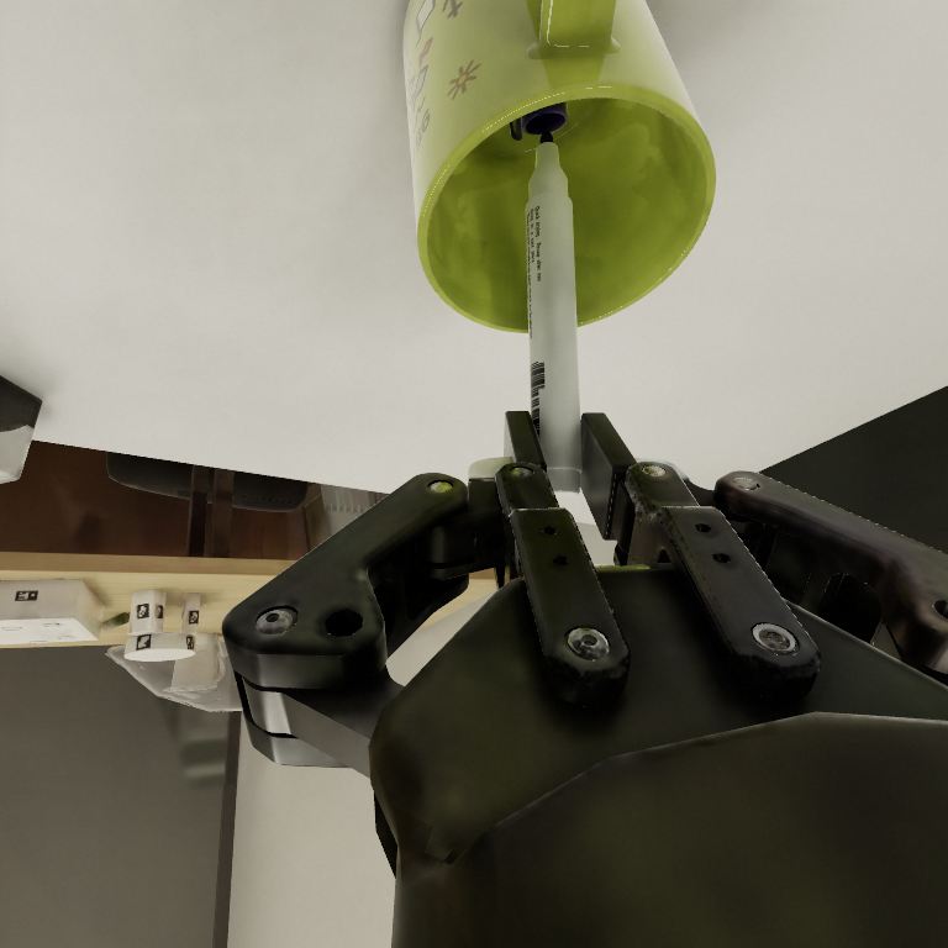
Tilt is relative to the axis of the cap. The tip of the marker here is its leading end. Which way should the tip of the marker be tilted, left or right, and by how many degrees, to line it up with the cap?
Left, 4 degrees
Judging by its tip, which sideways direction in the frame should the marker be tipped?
Left
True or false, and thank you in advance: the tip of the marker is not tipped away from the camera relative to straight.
False
